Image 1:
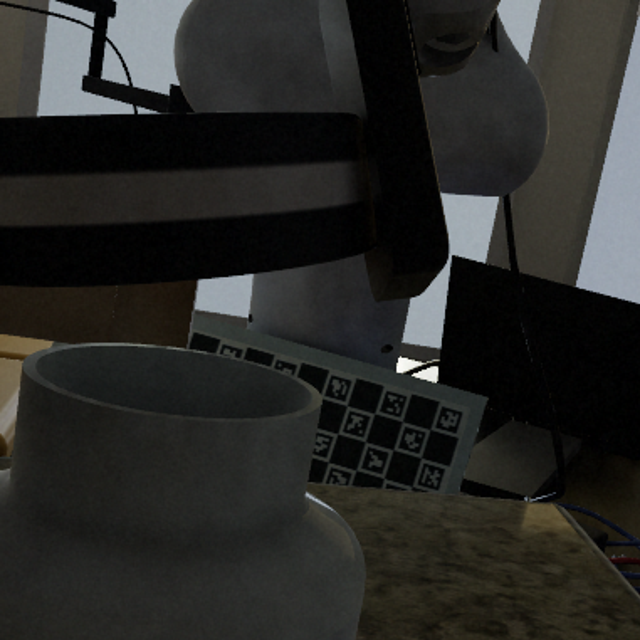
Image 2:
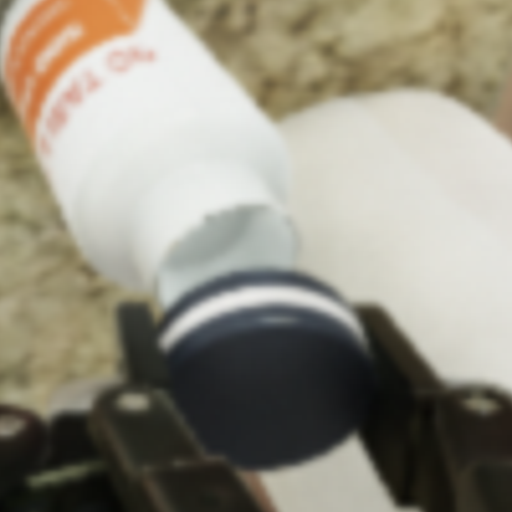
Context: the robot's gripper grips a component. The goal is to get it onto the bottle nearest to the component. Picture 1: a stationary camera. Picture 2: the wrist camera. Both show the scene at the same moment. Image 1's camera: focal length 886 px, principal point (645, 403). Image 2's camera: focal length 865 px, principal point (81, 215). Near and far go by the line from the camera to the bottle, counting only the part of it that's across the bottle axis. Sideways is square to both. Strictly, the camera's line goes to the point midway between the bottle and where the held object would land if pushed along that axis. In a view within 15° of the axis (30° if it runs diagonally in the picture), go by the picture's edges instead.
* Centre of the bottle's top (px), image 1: (183, 379)
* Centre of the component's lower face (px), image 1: (191, 256)
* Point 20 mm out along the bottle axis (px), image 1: (207, 213)
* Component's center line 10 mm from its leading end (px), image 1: (174, 161)
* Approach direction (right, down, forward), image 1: [-0.24, 0.95, 0.19]
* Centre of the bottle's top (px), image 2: (227, 268)
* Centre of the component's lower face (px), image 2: (253, 346)
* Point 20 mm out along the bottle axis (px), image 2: (273, 337)
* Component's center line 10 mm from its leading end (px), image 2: (262, 386)
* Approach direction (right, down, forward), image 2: [-0.29, -0.59, 0.76]
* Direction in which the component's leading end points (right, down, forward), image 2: [0.00, -0.59, 0.81]
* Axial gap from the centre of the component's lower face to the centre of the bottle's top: 16 mm
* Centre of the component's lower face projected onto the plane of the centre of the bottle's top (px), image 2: (219, 293)
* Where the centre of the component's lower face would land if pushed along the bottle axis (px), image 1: (172, 393)
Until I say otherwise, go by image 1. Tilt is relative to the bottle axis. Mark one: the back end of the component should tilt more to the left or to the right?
right
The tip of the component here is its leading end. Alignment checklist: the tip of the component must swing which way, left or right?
left
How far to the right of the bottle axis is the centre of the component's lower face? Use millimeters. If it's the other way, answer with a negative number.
-1
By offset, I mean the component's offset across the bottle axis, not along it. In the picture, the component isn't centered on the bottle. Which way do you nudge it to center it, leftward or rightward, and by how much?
Rightward, 1 mm
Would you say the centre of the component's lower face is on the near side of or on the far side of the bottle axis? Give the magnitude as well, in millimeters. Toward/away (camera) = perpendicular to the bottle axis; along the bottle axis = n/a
Near side, 7 mm
